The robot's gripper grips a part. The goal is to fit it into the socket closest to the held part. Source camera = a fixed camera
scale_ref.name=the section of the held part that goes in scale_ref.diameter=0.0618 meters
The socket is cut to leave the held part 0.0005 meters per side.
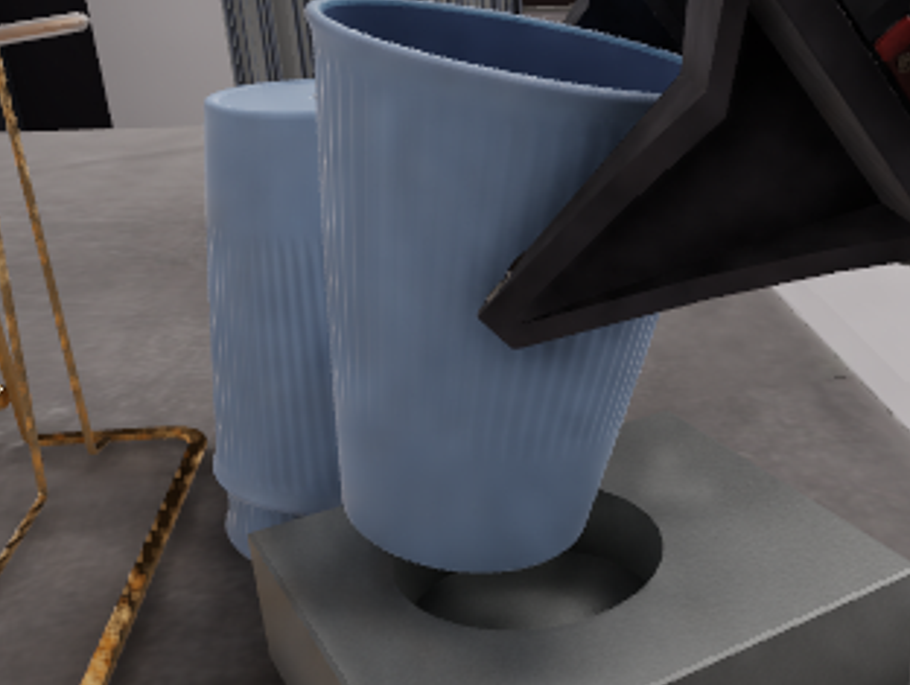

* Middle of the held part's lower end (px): (467, 506)
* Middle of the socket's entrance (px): (529, 548)
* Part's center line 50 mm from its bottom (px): (493, 310)
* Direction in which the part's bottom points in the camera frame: [-0.19, 0.89, 0.40]
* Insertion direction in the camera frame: [0.00, 0.91, 0.41]
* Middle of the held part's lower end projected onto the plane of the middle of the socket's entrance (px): (469, 534)
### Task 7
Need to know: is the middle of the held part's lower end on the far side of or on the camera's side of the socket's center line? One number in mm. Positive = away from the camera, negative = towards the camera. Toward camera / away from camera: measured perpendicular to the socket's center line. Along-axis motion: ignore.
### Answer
8.8
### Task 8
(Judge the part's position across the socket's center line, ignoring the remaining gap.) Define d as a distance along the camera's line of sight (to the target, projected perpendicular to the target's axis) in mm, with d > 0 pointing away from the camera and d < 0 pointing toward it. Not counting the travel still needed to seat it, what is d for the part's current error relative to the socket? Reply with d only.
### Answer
8.8
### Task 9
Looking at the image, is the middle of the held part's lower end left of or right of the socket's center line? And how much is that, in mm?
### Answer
Left, 13.6 mm
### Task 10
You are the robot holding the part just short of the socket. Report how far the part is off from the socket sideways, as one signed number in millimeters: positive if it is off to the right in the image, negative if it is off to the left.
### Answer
-13.6 mm
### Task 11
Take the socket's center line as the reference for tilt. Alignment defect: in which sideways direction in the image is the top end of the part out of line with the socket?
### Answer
Right
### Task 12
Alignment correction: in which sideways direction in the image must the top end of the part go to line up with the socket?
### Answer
Left
